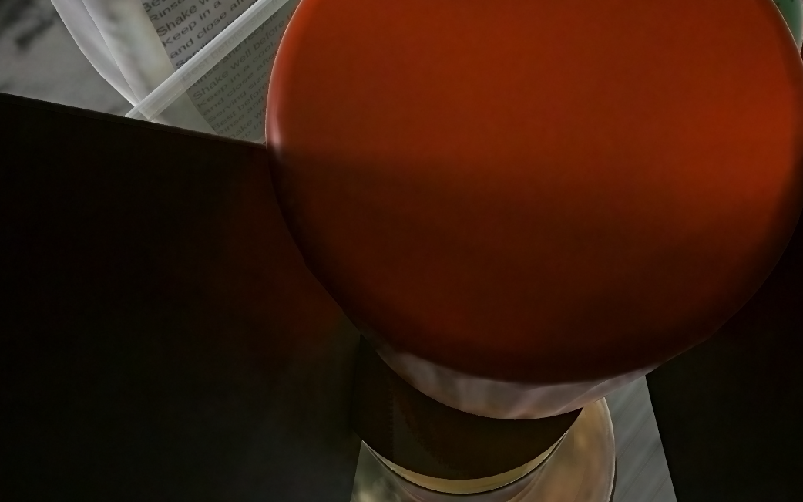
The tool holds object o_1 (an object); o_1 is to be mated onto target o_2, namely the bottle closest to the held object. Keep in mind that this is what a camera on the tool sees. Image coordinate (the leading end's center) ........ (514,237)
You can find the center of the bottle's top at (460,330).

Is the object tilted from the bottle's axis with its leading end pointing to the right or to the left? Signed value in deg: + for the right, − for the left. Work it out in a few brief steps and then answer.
Leading end at (514,237)
20 mm back along its center line: (538,110)
If it were straight, that would be at (534,75)
The difference has a component of 4.2 px to the right
At about 22.9 px/mm, that's 4.2 / 22.9 = 0.2 mm
Its top leans asin(0.2 / 20) = 1° that way, so its leading end points to the left
=> -1

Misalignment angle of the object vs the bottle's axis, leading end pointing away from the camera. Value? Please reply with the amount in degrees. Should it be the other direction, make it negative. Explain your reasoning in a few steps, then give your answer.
Leading end at (514,237)
20 mm back along its center line: (538,110)
If it were straight, that would be at (534,75)
The difference has a component of 33.3 px nearer to the camera
At about 19.62 px/mm, that's 33.3 / 19.62 = 1.7 mm
Its top leans asin(1.7 / 20) = 5° that way, so its leading end points further from the camera
=> 5

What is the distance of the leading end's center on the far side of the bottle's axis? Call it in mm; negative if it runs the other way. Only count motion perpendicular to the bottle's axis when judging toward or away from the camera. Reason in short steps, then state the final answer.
Leading end at (514,237), bottle at (460,330)
Gap along the axis ≈ 6.5 mm
Pushed straight on, it lands at (510,268)
Its miss has a component of 64.1 px further from the camera
Scale that way ≈ 13.03 px/mm
Offset = 64.1 / 13.03 = 4.9 mm
=> 4.9

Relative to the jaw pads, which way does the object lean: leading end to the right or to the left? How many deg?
Left, 1 degree

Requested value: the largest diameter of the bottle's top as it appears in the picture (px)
280 px

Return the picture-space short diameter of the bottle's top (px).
275 px

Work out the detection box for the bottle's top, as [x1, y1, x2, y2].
[322, 202, 601, 478]

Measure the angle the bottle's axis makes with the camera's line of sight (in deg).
14 degrees
